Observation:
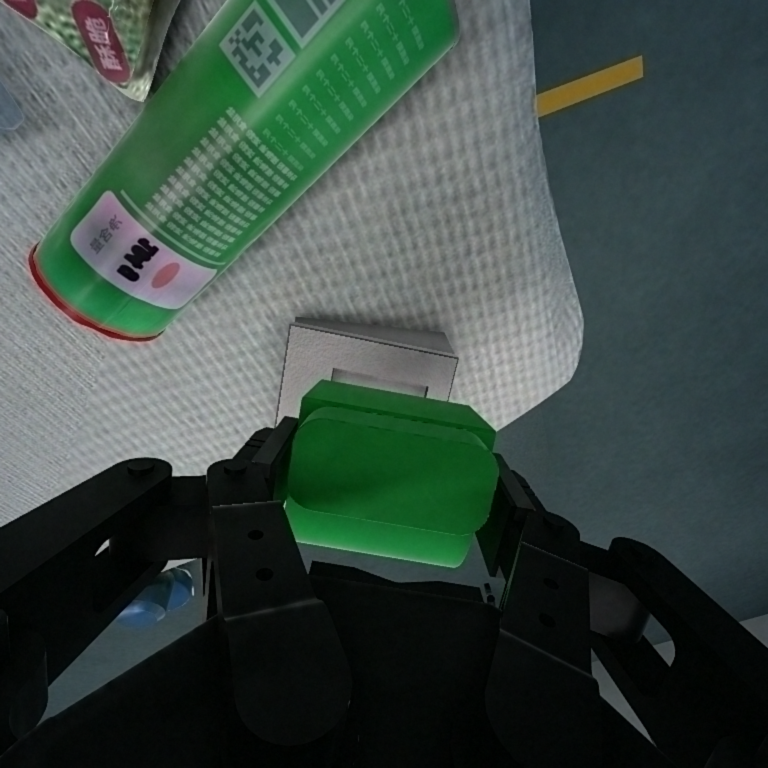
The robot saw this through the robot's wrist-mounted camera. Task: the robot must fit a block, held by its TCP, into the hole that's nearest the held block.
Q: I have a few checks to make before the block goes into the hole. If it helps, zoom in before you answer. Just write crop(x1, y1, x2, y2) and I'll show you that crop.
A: crop(230, 250, 590, 610)
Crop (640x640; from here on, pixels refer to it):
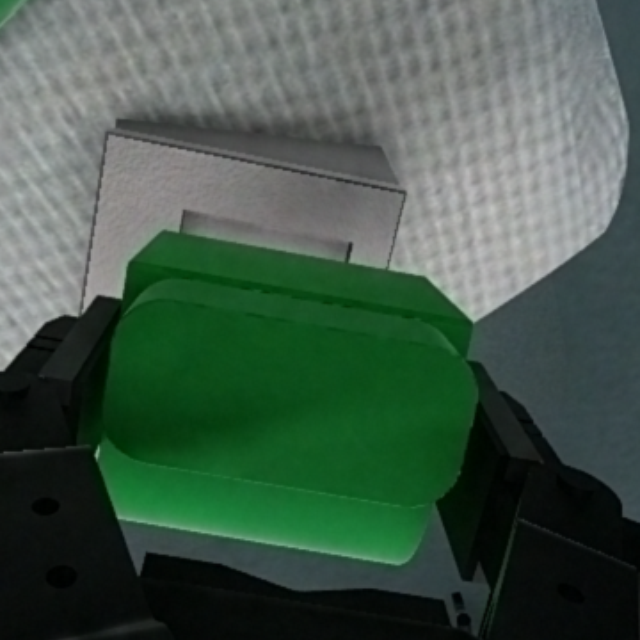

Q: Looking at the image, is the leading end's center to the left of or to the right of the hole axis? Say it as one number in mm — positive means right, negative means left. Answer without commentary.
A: 7

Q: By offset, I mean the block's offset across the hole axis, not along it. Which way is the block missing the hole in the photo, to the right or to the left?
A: It's missing it to the right.

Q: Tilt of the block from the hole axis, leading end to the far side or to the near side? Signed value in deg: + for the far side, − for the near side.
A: 4

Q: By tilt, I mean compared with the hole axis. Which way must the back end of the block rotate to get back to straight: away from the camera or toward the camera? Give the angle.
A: Away from the camera, 4°

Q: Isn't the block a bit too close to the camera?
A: Yes

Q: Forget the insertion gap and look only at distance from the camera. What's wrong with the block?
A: Too close to the camera.
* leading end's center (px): (271, 375)
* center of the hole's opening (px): (252, 304)
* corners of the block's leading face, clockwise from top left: (161, 229), (426, 276), (375, 512), (123, 469)
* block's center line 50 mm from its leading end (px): (272, 481)
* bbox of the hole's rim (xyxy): [156, 209, 353, 393]
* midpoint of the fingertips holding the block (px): (279, 377)
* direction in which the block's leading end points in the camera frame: [-0.01, -0.15, 0.99]
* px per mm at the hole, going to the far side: 2.6
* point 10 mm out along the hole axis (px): (251, 313)
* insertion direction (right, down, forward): [0.00, -0.22, 0.97]
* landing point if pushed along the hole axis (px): (273, 265)
